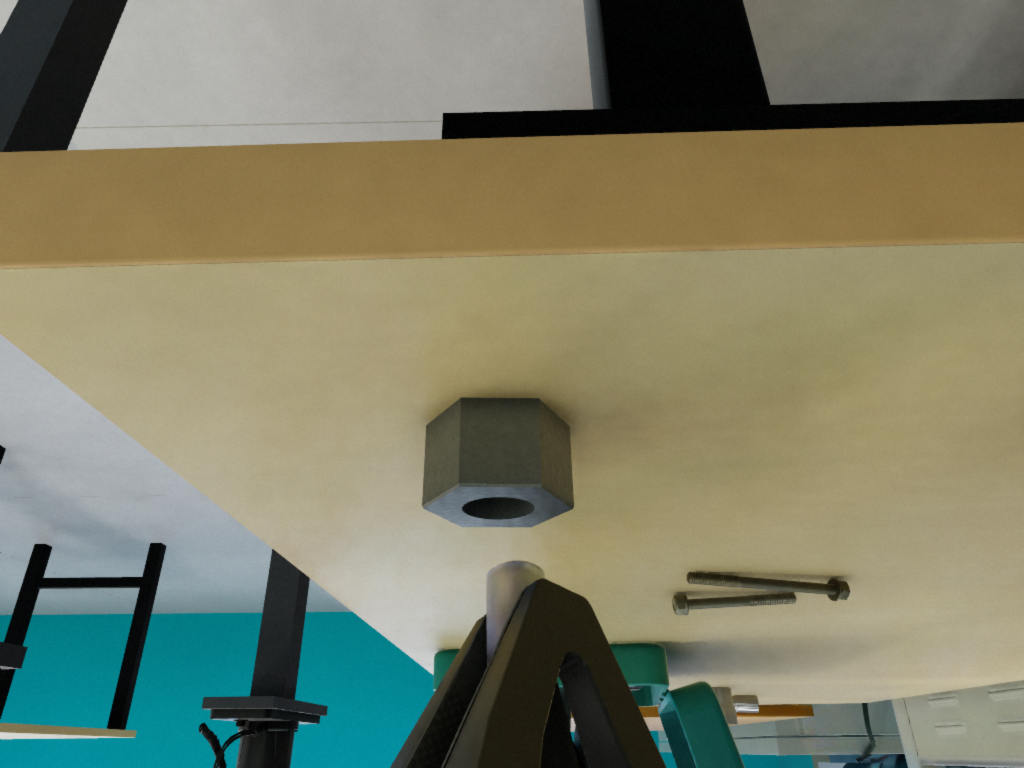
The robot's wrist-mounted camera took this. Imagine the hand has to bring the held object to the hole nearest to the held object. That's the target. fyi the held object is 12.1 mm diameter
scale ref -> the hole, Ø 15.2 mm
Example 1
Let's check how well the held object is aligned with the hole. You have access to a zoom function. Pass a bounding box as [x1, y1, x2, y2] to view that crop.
[450, 440, 620, 610]
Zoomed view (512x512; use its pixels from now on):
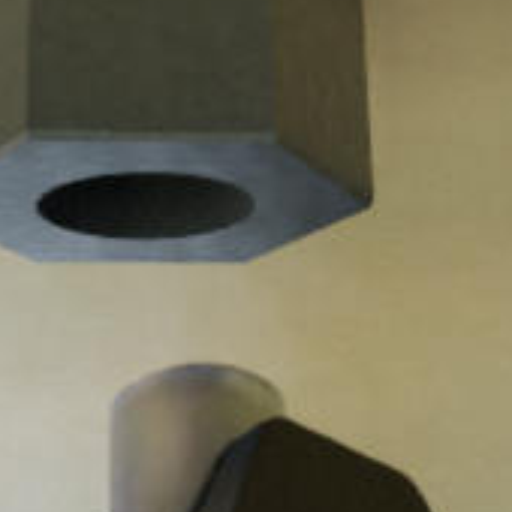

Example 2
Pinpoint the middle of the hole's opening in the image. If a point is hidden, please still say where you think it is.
(145, 207)

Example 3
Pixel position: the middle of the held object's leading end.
(196, 404)

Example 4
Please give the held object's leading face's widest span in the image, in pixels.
177 px

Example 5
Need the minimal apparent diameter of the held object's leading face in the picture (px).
90 px

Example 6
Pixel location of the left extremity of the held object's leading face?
(107, 407)

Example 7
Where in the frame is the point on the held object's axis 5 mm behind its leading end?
(199, 471)

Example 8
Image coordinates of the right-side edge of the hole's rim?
(256, 206)

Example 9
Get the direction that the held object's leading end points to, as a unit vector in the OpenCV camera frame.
[-0.04, -0.70, 0.71]

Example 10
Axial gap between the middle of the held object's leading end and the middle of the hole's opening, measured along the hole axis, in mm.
12.5 mm

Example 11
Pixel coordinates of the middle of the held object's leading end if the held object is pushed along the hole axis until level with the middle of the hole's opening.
(194, 226)

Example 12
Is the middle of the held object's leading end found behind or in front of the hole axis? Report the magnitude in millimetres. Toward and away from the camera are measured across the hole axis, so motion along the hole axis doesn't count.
Behind, 4.6 mm

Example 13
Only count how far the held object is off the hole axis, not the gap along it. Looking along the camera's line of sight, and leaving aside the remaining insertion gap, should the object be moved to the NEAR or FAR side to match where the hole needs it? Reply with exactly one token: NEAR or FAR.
NEAR

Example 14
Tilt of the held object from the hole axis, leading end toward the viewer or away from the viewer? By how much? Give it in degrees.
Away, 17°

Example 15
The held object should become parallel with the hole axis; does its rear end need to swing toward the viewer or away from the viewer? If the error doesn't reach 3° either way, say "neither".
Away

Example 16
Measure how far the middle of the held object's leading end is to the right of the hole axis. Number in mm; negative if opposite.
3.4

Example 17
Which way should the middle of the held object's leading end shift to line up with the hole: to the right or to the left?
Left
